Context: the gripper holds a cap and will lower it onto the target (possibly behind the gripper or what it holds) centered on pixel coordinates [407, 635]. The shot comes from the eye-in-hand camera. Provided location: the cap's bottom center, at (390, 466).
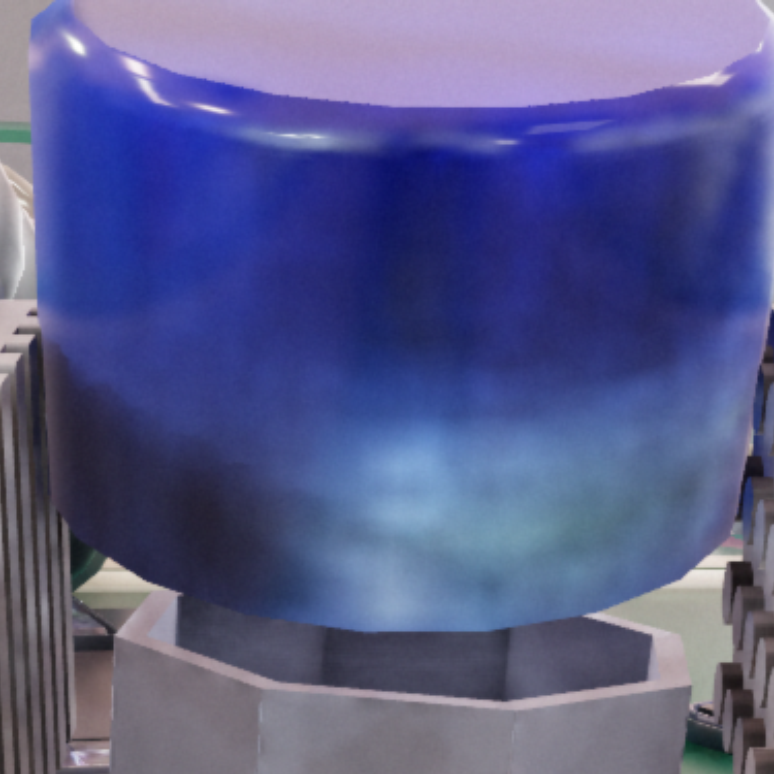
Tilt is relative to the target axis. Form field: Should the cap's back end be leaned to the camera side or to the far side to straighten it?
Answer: The back end should be leaned 16° to the far side.
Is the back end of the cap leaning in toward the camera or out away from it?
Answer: toward
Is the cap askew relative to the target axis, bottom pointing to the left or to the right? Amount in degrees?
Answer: Right, 1°
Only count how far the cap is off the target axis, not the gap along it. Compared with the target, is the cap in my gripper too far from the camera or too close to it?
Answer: It's too far from the camera.
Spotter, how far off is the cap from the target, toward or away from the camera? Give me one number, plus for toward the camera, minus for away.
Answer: -4.9 mm
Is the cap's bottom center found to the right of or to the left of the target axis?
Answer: Left
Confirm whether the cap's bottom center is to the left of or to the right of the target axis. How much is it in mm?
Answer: Left, 1.5 mm
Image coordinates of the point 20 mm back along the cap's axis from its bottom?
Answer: (416, 41)
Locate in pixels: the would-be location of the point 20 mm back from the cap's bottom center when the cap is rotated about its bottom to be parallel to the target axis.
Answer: (426, 25)
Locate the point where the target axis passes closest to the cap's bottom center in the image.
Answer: (420, 483)
